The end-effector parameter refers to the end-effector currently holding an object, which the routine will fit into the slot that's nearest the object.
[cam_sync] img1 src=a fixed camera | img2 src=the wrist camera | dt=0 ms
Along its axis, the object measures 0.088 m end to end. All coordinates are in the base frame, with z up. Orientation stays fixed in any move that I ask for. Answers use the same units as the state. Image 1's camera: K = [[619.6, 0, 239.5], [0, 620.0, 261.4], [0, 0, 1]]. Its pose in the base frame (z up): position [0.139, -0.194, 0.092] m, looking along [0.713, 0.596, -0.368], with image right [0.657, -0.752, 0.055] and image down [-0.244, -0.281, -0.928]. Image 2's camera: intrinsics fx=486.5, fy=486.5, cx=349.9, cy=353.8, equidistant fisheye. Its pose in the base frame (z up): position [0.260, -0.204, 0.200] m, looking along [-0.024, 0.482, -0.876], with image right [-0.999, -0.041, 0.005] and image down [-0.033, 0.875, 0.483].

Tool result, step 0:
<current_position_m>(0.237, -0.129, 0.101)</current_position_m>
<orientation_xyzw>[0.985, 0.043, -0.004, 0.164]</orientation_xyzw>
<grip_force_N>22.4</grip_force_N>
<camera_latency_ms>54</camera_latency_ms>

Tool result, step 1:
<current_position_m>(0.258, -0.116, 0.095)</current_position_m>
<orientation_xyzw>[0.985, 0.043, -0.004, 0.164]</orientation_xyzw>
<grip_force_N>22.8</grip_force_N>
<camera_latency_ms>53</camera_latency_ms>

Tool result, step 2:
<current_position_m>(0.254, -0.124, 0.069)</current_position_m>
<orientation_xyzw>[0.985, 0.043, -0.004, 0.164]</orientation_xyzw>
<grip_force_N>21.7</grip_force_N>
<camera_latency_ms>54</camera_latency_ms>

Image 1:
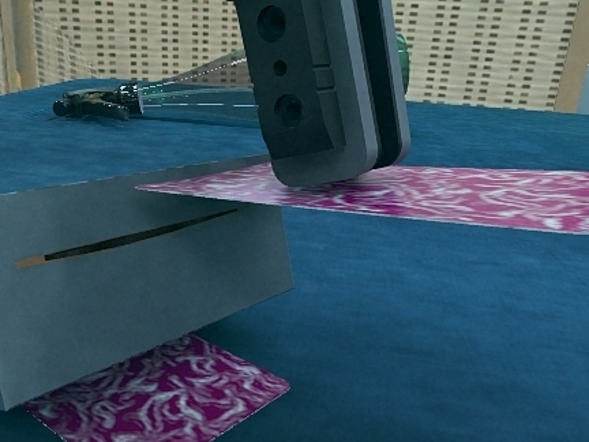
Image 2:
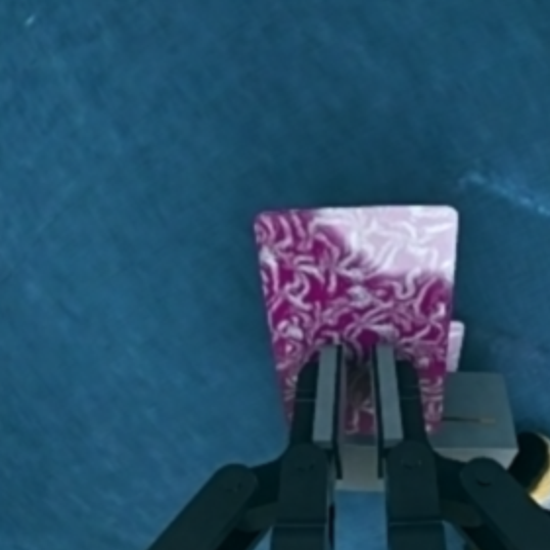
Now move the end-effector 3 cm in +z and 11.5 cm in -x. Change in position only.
(-0.115, 0.000, 0.030)
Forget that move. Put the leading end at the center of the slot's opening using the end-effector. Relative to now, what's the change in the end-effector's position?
(-0.019, 0.000, -0.011)
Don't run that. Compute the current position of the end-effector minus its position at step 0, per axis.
(0.017, 0.005, -0.032)
